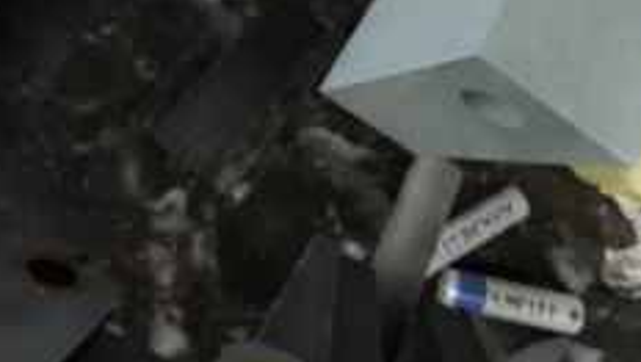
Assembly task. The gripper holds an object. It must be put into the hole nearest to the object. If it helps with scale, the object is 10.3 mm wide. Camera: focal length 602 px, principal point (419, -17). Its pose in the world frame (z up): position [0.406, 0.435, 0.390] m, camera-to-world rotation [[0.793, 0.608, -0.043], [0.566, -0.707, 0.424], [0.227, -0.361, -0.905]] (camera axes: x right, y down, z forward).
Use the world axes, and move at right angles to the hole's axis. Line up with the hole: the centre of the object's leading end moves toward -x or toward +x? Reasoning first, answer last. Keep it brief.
Move to the right ≈ 5.1 mm, along [0.97, 0.13, 0.21]
Move further from the camera ≈ -7.0 mm, along [0.21, 0.03, -0.98]
x: 5.1 × 0.97 + -7.0 × 0.21 = 3.5 mm
So: +x
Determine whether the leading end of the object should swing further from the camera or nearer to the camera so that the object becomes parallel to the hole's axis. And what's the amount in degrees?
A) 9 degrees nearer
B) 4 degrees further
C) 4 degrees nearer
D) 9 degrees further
A
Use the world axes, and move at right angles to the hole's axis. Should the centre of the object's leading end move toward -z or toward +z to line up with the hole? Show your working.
Move to the right ≈ 5.1 mm, along [0.97, 0.13, 0.21]
Move further from the camera ≈ -7.0 mm, along [0.21, 0.03, -0.98]
z: 5.1 × 0.21 + -7.0 × -0.98 = 7.9 mm
So: +z
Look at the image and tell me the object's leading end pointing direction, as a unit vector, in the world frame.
[-0.18, 0.97, -0.17]
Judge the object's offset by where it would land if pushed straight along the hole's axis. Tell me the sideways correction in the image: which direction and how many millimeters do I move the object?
Right, 5.1 mm
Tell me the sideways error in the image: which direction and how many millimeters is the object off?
Left, 5.1 mm
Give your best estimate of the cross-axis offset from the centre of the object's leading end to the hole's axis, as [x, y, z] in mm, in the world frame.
[3.5, 0.5, 7.9]
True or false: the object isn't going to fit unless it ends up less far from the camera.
True
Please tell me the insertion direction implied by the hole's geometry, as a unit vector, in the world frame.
[-0.13, 0.99, 0.00]
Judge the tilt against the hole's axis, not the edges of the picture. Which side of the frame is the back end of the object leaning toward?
Right
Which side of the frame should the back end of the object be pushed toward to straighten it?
Left
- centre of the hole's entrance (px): (493, 109)
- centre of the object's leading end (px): (439, 162)
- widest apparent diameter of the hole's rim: 74 px
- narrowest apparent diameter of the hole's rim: 23 px
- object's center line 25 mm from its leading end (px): (392, 286)
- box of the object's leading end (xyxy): [416, 149, 463, 175]
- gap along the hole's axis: 13.1 mm
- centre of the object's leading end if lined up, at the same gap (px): (465, 168)
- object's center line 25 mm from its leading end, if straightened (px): (380, 283)
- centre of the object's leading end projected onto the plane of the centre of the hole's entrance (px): (466, 107)
